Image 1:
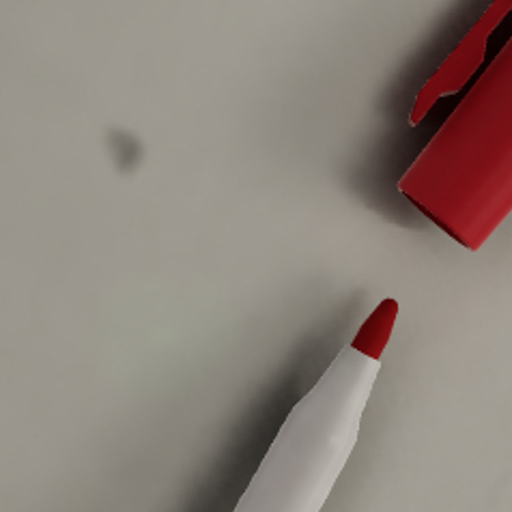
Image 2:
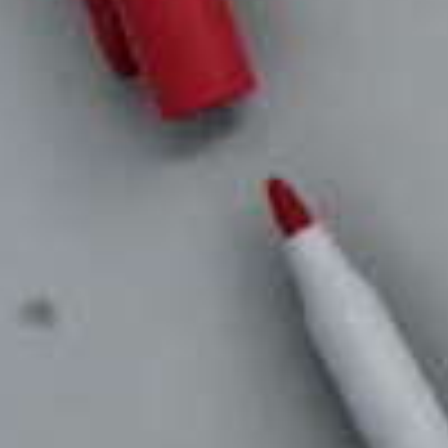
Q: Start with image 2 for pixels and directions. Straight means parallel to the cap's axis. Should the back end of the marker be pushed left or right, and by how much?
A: Left, 8.0°
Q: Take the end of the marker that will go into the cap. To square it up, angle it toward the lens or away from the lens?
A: Toward the lens
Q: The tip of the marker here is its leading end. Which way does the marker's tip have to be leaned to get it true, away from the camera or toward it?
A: Toward
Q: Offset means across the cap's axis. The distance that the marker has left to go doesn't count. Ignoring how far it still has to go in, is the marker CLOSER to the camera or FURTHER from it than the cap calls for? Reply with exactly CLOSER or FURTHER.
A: FURTHER
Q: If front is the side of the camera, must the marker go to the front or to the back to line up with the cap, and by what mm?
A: To the front, 1.1 mm.
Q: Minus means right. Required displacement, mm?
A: 3.4 mm
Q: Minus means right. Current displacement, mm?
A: -3.4 mm
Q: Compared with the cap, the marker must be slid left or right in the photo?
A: Left
